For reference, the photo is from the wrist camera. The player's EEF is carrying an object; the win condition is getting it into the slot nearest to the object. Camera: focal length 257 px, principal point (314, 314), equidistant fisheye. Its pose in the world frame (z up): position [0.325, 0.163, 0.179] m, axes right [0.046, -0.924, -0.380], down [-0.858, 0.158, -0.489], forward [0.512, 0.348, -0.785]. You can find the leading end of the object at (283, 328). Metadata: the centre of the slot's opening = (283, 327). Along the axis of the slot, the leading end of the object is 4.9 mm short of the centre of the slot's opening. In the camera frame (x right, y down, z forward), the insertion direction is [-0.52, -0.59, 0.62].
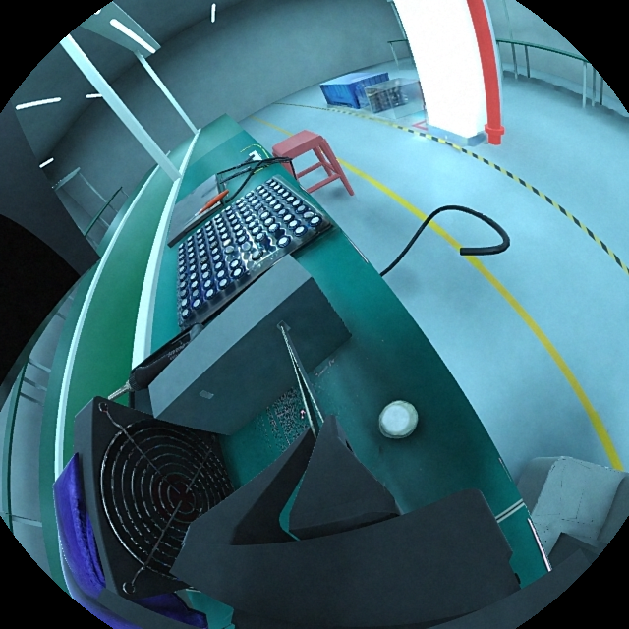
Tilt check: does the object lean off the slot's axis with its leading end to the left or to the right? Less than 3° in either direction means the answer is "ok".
right
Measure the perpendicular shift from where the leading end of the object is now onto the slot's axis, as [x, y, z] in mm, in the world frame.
[-0.2, 0.3, -5.0]
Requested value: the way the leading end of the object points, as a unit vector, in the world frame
[0.91, 0.37, 0.16]
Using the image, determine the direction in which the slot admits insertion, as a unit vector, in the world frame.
[0.80, 0.60, 0.00]
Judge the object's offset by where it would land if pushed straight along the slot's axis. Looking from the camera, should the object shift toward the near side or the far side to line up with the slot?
Far side
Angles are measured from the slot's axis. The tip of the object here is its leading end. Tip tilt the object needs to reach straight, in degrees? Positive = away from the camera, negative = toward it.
+11°
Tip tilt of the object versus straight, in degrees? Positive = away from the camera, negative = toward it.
-11°
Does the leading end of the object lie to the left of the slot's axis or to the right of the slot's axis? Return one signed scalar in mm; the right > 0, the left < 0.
-0.3
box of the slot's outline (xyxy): [277, 321, 289, 332]
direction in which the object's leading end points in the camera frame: [-0.36, -0.80, 0.47]
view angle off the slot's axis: 50°
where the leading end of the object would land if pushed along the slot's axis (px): (279, 323)
